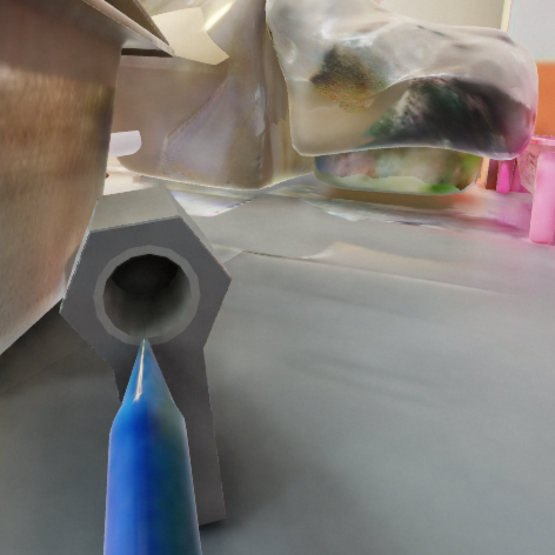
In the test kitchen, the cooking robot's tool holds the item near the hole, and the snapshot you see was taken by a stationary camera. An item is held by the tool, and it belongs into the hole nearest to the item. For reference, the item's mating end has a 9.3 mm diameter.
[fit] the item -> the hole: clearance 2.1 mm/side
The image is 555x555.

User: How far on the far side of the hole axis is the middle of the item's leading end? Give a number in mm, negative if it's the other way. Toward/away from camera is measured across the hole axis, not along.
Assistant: +7

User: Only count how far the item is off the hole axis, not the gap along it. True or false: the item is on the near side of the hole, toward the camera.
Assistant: False

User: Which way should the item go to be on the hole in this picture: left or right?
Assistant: right

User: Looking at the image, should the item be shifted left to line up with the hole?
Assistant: No

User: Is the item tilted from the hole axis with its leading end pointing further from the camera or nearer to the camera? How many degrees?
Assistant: 11 deg nearer

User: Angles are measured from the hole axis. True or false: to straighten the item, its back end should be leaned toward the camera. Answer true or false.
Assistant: true

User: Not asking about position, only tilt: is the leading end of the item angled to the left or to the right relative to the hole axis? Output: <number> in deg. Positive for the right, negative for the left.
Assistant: +2

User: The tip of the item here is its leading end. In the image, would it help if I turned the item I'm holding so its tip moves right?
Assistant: No
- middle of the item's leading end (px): [144, 342]
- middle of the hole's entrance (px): [147, 296]
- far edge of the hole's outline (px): [152, 337]
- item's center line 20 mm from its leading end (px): [149, 444]
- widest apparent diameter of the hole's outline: 89 px
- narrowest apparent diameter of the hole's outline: 82 px
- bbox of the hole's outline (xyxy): [102, 253, 191, 338]
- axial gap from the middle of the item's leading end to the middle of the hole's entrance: 1 mm
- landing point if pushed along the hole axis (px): [144, 339]
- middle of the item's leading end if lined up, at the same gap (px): [148, 299]
